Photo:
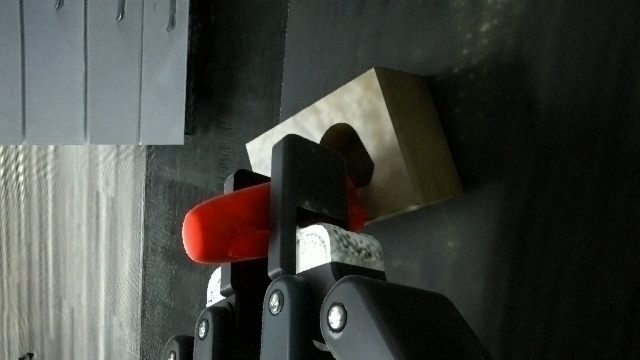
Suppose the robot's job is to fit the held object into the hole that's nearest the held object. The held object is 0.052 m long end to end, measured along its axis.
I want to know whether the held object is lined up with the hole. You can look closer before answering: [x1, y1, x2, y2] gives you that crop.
[180, 20, 510, 350]
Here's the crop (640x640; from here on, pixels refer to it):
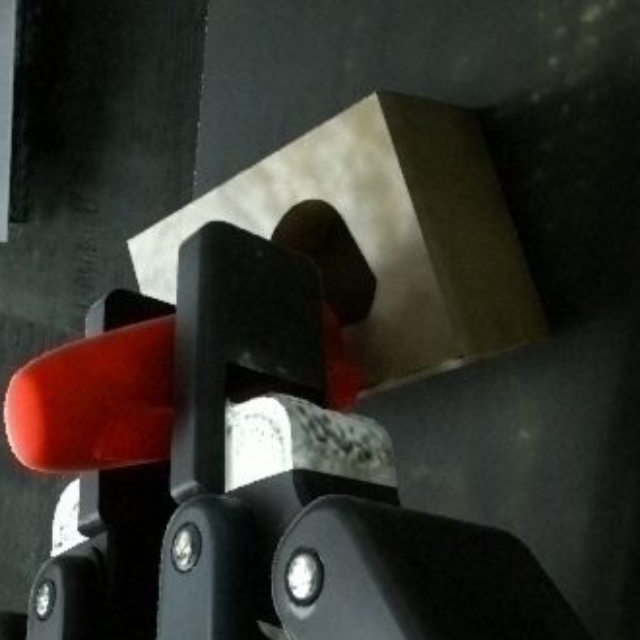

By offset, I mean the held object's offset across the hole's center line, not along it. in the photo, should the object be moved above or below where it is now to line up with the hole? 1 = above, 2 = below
1

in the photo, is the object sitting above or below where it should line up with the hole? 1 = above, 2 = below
2

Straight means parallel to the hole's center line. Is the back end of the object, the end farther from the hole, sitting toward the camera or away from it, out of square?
Away from it

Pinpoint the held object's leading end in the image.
[314, 361]

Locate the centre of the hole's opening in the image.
[314, 274]

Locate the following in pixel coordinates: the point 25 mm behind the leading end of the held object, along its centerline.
[193, 387]

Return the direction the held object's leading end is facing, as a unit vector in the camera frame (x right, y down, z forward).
[0.72, -0.11, 0.69]

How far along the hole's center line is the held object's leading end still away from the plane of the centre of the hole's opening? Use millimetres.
1.1 mm

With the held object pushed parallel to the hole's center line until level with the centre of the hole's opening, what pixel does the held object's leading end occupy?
[318, 360]
